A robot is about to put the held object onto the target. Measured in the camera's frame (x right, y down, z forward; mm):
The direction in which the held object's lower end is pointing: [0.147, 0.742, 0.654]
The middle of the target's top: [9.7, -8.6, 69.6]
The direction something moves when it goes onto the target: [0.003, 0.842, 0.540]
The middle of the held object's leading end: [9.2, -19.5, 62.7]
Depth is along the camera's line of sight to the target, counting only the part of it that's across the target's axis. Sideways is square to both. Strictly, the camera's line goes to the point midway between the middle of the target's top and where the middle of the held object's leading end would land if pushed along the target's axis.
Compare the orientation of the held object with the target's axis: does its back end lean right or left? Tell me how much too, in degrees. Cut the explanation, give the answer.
Left, 7 degrees
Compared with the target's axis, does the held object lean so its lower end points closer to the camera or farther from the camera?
Farther
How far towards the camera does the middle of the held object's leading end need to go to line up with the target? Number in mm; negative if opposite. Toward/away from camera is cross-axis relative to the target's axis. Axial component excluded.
0
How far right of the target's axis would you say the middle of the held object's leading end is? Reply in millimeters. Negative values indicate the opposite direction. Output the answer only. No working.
0
